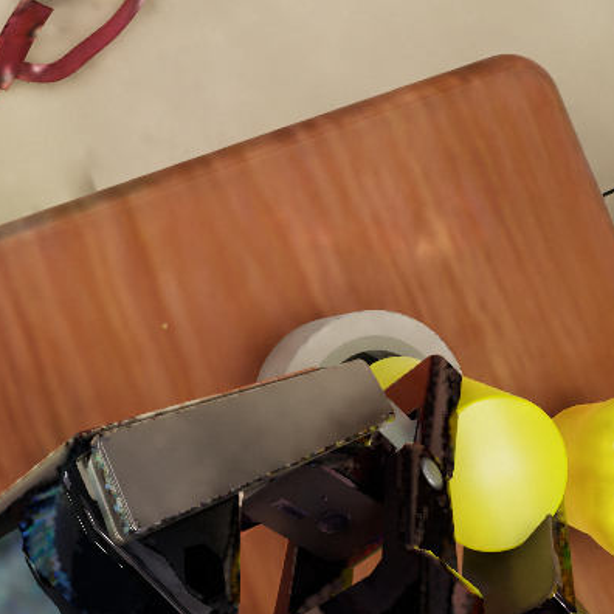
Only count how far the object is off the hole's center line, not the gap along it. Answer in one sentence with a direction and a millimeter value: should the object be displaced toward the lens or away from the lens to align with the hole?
It should be displaced 3.2 mm toward the lens.

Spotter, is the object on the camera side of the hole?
No

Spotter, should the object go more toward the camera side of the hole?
Yes

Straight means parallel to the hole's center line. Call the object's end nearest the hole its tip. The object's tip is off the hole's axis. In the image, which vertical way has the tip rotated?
Up

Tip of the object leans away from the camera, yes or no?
No

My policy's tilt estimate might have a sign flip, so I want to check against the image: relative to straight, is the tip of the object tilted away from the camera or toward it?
The tip is tilted toward the camera.
